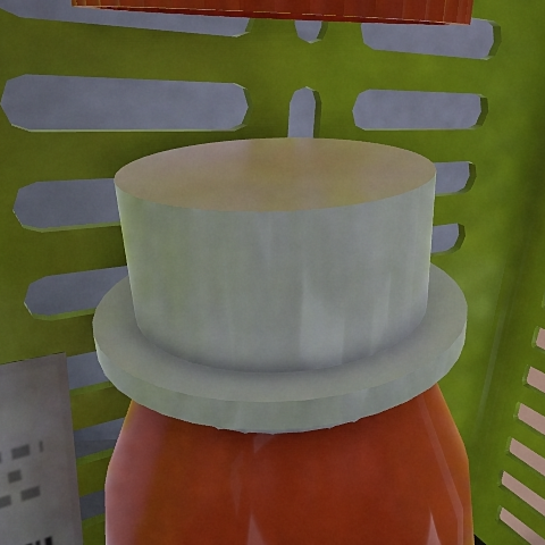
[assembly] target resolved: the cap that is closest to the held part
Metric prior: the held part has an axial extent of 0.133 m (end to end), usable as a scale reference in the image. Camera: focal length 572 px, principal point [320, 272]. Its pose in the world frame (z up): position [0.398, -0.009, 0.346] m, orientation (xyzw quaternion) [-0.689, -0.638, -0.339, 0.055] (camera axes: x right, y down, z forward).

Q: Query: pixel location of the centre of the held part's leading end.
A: [277, 165]
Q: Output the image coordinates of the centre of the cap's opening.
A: [276, 16]
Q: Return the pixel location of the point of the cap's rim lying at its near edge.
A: [276, 12]
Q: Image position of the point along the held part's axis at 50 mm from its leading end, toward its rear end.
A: [292, 511]
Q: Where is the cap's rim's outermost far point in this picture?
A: [277, 18]
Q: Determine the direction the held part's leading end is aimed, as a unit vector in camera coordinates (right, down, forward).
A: [-0.01, -0.92, -0.39]
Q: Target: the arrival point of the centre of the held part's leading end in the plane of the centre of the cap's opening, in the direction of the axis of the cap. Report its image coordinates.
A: [279, 16]
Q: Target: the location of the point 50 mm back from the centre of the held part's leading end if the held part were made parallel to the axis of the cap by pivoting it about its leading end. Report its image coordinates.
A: [273, 511]
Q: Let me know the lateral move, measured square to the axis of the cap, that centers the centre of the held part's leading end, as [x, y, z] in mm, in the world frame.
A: [0.0, 1.4, -3.1]
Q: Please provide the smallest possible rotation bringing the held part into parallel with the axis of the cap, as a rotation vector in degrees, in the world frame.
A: [0, 2, -3]
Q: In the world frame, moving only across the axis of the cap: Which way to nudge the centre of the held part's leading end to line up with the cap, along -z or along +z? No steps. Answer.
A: -z
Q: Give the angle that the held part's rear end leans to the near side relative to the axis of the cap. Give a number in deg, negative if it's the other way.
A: 0
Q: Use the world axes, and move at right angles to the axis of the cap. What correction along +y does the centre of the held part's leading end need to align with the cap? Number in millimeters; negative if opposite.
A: 1.4
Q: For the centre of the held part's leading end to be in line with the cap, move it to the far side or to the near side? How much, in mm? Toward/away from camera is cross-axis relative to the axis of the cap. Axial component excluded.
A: Can't tell exactly from this view: probably between 14.0 mm to the near side and 15.0 mm to the far side. I'd look again from closer, or from another side.
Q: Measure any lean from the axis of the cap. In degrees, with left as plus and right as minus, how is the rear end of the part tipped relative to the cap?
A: -3°
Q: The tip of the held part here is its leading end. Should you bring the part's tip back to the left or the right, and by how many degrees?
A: The right, 3°
